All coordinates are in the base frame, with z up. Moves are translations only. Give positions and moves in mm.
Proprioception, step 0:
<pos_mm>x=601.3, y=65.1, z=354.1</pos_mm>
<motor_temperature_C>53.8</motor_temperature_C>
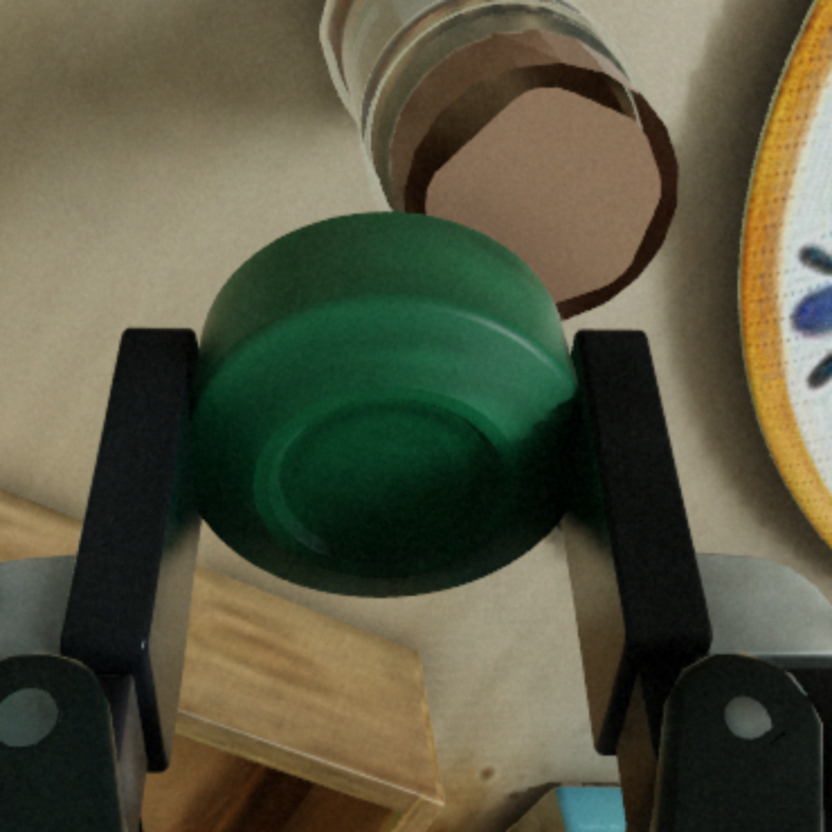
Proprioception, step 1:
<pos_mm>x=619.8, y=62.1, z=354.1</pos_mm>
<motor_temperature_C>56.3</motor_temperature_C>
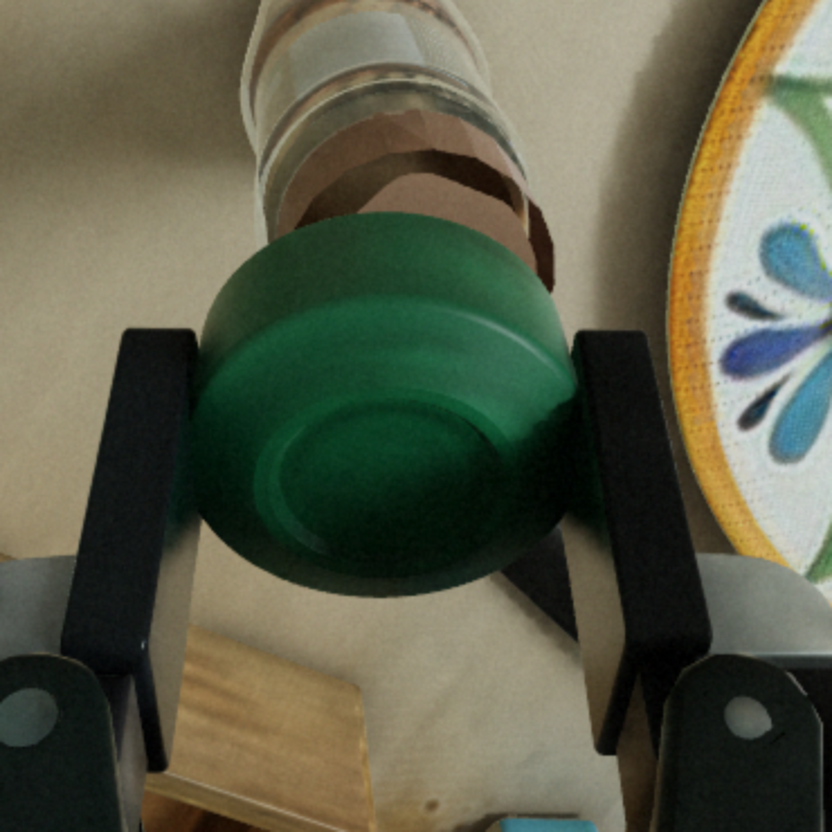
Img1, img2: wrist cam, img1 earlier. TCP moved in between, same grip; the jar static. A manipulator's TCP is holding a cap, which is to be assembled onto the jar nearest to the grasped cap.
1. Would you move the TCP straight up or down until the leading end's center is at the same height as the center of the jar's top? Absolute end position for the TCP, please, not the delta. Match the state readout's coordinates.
x=619.8, y=62.1, z=331.0

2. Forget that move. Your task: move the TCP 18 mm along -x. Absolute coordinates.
x=601.8, y=62.1, z=354.1
